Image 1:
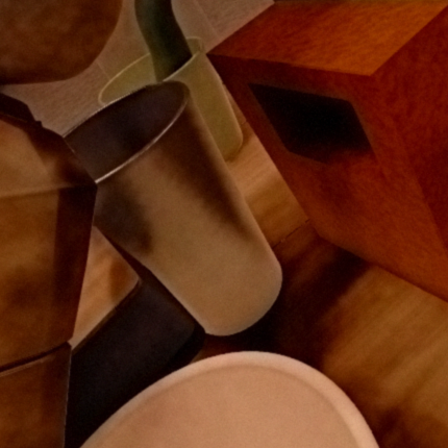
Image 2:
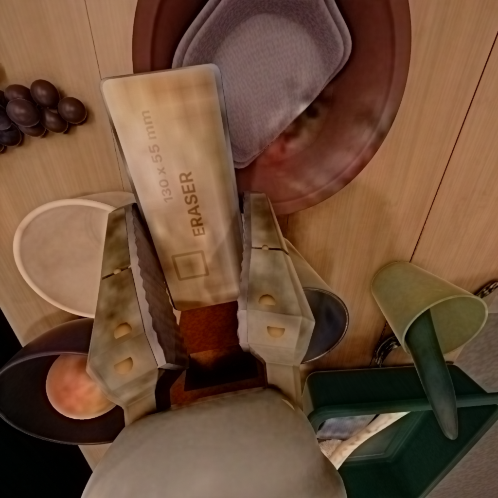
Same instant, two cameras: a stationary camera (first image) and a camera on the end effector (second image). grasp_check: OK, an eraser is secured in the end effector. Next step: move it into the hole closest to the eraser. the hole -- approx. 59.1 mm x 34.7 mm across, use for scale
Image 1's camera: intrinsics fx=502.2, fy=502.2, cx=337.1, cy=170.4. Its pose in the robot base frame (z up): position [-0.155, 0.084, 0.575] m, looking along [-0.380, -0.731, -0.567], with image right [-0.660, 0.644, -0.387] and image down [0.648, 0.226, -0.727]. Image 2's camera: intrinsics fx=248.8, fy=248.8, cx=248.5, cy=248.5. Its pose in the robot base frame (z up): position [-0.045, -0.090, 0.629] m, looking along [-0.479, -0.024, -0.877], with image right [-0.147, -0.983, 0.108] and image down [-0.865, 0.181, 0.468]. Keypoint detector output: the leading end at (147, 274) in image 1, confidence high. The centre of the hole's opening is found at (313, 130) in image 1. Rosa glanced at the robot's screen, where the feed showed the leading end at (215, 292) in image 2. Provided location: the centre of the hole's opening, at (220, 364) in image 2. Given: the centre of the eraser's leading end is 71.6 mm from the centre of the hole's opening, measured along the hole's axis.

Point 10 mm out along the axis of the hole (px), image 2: (218, 356)
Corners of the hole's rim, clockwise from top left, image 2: (188, 354), (252, 341), (258, 376), (183, 391)
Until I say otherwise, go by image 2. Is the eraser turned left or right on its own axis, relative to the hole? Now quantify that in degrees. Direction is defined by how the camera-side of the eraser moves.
1° right
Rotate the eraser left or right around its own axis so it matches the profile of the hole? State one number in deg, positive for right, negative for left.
-1
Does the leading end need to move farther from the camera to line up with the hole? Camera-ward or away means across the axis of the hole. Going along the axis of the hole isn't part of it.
No
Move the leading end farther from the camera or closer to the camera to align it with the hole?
Closer
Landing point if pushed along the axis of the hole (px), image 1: (301, 135)
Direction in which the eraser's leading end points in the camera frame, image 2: [0.14, 0.91, 0.40]
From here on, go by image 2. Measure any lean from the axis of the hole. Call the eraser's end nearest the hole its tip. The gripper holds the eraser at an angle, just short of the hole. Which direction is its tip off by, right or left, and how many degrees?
Left, 2 degrees
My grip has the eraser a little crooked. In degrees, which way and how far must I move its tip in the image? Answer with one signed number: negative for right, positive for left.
-2°
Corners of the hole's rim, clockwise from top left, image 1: (246, 82), (350, 100), (389, 185), (287, 151)
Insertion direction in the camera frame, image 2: [0.15, 0.87, 0.48]
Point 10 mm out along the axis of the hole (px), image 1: (293, 148)
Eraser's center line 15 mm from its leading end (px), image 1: (110, 311)
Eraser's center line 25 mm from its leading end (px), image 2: (208, 261)
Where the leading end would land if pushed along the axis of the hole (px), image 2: (233, 357)
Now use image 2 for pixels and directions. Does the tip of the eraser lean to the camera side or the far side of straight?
It leans to the camera side, by 5°.
